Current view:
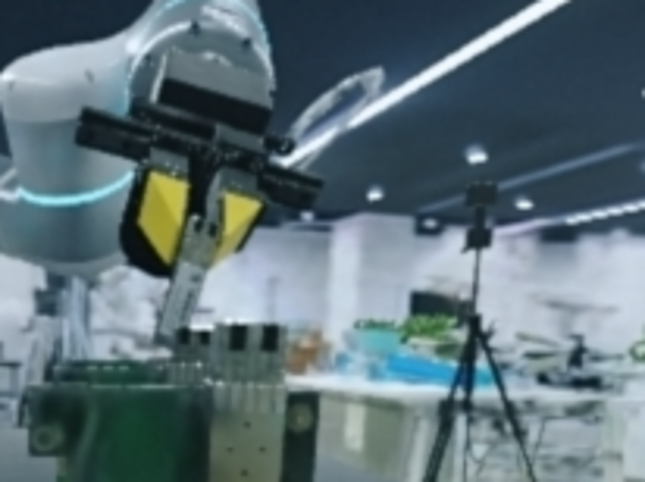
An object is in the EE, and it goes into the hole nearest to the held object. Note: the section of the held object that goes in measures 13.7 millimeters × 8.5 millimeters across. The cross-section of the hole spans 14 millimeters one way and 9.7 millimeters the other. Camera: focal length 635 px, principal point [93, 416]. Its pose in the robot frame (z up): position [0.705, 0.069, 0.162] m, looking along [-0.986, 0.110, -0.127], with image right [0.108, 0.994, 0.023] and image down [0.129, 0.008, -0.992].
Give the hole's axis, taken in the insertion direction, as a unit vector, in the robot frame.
[0.00, 0.00, -1.00]
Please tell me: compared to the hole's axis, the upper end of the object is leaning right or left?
right
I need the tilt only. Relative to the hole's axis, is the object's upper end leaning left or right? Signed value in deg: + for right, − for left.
16
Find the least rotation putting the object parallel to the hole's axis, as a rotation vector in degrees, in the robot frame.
[13, -15, 0]
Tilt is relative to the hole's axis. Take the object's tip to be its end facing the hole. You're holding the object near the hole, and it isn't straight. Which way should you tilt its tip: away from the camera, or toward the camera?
toward
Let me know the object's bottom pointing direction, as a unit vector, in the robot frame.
[-0.26, -0.22, -0.94]
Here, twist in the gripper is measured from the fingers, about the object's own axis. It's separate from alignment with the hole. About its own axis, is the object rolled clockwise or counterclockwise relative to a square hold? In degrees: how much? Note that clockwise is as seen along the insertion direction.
Unclear from this view: somewhere between 23 deg clockwise and 25 deg counterclockwise. I'd look again from closer, or from another side.
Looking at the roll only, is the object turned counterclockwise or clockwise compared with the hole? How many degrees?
Hard to tell from this view: probably between 42 deg clockwise and 5 deg counterclockwise. I'd look again from closer, or from another side.
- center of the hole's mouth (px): [166, 357]
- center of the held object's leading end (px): [165, 346]
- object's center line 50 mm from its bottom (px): [201, 236]
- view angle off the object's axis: 77 deg
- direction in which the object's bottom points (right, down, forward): [-0.27, 0.90, 0.35]
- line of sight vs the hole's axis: 88 deg
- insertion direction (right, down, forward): [-0.02, 0.99, 0.13]
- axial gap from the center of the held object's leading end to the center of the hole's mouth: 4.4 mm
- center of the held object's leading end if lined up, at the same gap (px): [166, 347]
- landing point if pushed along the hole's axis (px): [164, 356]
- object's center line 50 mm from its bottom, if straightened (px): [169, 232]
